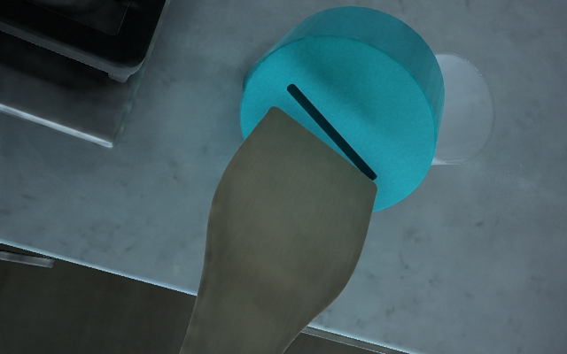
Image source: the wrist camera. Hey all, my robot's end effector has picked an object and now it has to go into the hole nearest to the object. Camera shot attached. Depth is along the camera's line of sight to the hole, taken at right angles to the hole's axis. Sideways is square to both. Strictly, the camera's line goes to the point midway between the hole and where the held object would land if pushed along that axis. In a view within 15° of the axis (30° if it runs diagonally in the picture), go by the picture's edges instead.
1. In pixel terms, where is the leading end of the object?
(326, 145)

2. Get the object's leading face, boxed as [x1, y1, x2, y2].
[276, 106, 375, 184]

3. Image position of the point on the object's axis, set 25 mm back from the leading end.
(311, 175)

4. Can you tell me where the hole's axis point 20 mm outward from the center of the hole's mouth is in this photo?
(321, 154)

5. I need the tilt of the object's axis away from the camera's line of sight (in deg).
33

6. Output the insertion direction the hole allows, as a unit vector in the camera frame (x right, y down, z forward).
[0.31, -0.53, 0.79]

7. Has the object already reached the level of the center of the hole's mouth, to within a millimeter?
No

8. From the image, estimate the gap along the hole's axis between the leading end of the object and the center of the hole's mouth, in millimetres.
19.8

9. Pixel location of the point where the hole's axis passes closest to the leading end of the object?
(322, 153)

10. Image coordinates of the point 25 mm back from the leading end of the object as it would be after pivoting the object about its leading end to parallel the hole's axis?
(310, 175)

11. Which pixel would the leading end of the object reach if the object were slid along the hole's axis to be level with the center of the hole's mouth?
(336, 125)

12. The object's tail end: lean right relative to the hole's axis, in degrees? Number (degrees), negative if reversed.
1

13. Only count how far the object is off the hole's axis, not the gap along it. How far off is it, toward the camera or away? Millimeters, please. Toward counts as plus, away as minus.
+4.9 mm

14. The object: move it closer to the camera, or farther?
Farther

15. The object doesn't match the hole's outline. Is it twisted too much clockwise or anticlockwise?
anticlockwise

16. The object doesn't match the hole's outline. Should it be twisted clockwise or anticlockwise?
clockwise

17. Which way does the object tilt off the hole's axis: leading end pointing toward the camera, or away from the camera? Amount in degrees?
0 degrees
